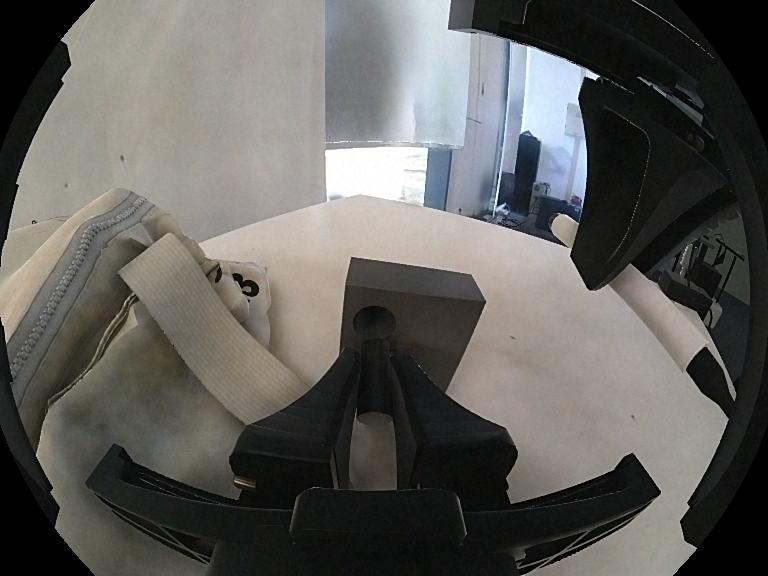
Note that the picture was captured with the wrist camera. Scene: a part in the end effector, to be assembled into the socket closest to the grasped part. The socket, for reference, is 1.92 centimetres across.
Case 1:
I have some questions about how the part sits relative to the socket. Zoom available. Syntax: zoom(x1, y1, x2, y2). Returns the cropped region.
zoom(280, 290, 450, 460)
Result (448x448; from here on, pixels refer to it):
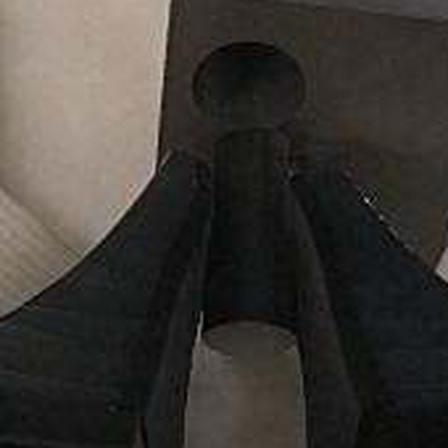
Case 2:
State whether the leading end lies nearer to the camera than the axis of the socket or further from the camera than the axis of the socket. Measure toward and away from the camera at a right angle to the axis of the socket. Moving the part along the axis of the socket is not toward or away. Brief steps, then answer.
Leading end at (252, 152), socket at (249, 88)
Gap along the axis ≈ 3.5 mm
Pushed straight in, it lands at (253, 139)
Its miss has a component of 50.0 px further from the camera
Scale that way ≈ 4.41 px/mm
Offset = 50.0 / 4.41 = 11.3 mm
Answer: further
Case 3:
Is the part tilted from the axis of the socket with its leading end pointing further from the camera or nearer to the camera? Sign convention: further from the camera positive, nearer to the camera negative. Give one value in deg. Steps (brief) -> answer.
If it were straight, the part would be seen about 43° from end-on
It's seen about 52° from end-on
Its back end leans 52 - 43 = 9° further from the camera, so its leading end points nearer to the camera
Answer: -9
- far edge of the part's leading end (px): (252, 177)
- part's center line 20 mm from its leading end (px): (250, 252)
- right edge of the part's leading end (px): (294, 153)
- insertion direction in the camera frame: [-0.01, -0.52, 0.86]
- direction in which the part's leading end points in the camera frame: [0.00, -0.64, 0.77]
